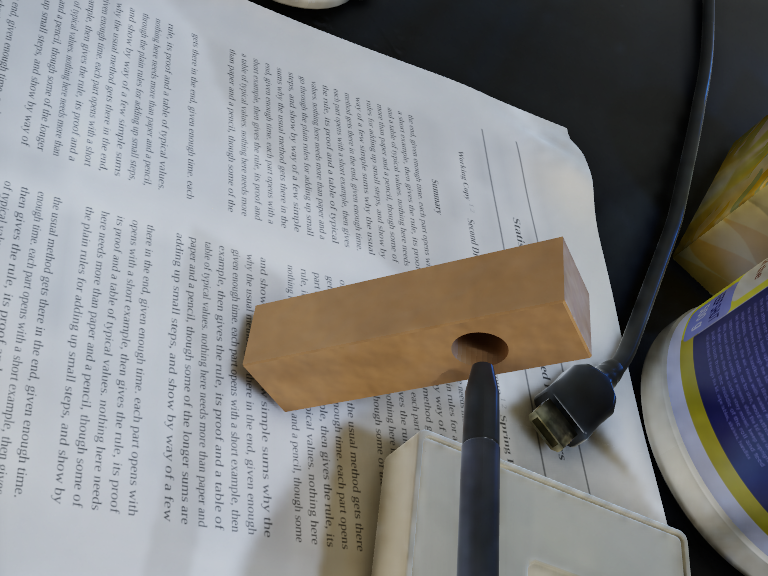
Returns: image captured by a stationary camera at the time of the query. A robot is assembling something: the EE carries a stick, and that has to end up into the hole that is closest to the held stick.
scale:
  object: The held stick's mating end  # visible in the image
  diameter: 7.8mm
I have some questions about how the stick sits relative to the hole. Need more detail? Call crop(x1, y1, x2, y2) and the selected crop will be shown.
crop(390, 320, 560, 490)
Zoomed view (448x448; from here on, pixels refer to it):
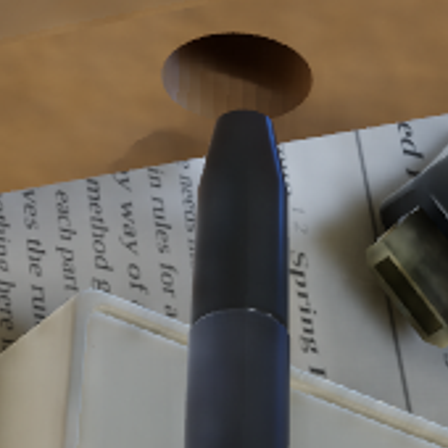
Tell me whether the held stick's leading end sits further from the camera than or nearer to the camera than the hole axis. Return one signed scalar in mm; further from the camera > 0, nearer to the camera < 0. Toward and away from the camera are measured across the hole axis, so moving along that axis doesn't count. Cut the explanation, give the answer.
-2
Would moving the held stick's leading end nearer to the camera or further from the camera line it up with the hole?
further
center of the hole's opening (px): x=236, y=78
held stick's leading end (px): x=244, y=117
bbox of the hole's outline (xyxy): [161, 33, 312, 122]
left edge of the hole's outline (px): x=161, y=75
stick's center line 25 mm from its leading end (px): x=238, y=371
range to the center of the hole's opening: 23.9 cm
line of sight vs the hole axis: 53°
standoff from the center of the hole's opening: 6 mm
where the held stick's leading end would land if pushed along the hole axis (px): x=246, y=66
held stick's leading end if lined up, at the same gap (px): x=234, y=129
